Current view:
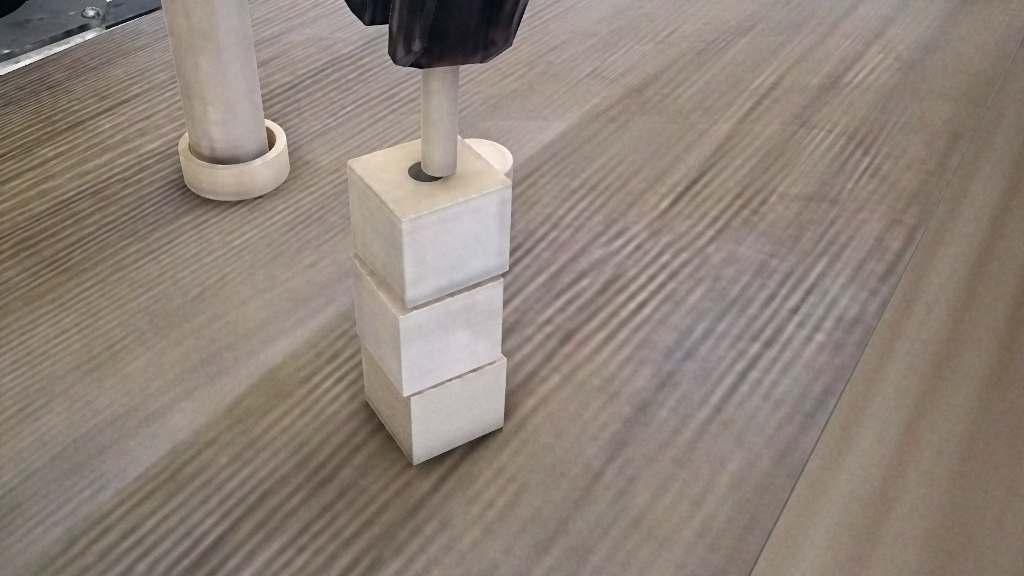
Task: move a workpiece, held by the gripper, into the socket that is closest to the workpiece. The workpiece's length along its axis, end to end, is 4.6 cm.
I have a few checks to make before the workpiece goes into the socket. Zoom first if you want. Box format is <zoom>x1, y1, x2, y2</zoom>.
<zoom>330, 40, 500, 210</zoom>
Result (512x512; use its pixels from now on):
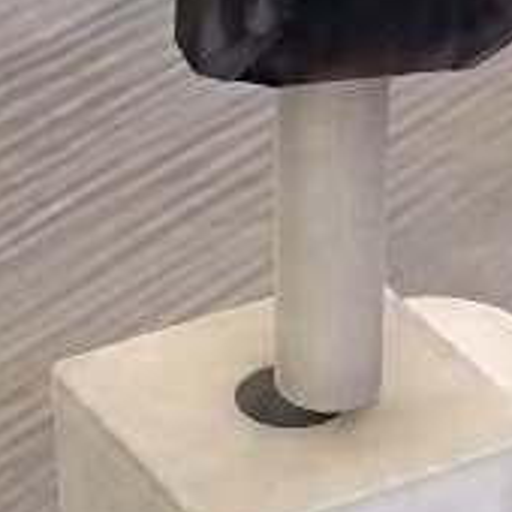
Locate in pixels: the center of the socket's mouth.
(292, 394)
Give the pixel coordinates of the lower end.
(328, 385)
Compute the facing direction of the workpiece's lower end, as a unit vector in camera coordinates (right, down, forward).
[-0.06, 0.77, 0.64]
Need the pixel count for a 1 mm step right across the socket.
12.5
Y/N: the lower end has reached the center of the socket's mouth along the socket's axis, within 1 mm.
yes
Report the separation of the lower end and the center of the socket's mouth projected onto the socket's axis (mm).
1
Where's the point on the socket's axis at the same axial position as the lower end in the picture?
(292, 387)
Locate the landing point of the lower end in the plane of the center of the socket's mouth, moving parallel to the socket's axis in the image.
(328, 392)
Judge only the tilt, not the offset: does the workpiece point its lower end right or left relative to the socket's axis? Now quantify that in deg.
1.3 degrees left
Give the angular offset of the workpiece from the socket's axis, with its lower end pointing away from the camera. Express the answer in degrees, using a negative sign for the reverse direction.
+0.4
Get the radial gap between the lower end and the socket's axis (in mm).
3
